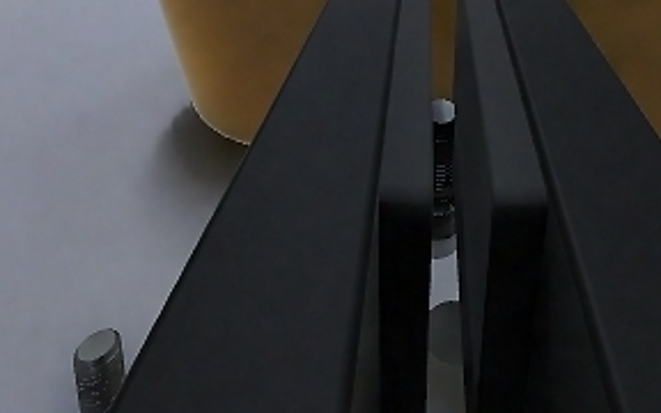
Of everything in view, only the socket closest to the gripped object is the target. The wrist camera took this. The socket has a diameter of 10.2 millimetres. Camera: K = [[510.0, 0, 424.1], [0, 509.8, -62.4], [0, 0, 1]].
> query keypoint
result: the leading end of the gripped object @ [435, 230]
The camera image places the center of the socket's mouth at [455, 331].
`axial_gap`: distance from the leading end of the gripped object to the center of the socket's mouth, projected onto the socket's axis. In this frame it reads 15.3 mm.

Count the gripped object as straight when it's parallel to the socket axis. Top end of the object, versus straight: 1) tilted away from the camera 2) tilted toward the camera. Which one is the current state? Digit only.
2

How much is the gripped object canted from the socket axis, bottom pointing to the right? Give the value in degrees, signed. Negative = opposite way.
-1.5

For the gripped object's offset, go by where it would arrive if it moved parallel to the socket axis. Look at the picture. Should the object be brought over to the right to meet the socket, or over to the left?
right

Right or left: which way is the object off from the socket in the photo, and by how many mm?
Left, 3 mm

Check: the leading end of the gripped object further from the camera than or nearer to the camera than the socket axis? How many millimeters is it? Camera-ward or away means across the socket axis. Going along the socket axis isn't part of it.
2 mm further

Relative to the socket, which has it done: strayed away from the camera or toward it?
away

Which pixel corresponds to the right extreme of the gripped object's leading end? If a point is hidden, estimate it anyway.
[463, 233]

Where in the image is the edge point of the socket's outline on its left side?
[421, 328]

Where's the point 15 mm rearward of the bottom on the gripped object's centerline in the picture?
[438, 167]

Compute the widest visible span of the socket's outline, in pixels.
69

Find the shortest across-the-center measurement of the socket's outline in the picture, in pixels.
63

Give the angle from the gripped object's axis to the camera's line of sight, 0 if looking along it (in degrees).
29.6

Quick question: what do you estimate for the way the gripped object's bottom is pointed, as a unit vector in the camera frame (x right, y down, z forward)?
[-0.02, 0.86, 0.51]

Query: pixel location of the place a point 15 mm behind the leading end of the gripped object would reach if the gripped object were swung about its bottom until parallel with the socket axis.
[437, 139]

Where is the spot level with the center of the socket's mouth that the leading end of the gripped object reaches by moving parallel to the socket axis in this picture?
[433, 316]
